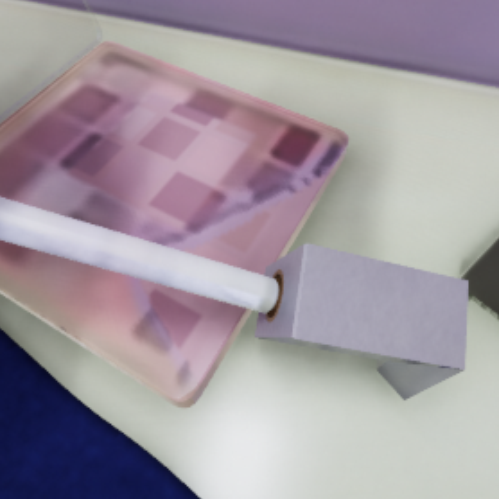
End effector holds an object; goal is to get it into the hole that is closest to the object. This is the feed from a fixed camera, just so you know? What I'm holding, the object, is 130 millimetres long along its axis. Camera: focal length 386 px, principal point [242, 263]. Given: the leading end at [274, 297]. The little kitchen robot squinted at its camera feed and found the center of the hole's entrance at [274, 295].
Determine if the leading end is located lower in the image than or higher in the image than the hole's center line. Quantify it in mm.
0.3 mm lower

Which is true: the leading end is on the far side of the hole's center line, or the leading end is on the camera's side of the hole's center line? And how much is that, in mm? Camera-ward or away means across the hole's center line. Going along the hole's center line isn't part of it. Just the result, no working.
1.8 mm to the camera's side

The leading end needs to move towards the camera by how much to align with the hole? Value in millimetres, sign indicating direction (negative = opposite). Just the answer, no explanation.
-1.8

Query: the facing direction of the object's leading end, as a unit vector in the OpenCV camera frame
[0.94, 0.28, 0.20]

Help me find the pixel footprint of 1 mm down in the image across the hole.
4.8

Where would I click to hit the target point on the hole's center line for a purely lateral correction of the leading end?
[272, 295]

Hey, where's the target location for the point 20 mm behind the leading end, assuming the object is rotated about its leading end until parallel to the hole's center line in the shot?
[177, 277]

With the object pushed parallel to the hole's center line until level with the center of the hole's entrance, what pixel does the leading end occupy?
[276, 297]
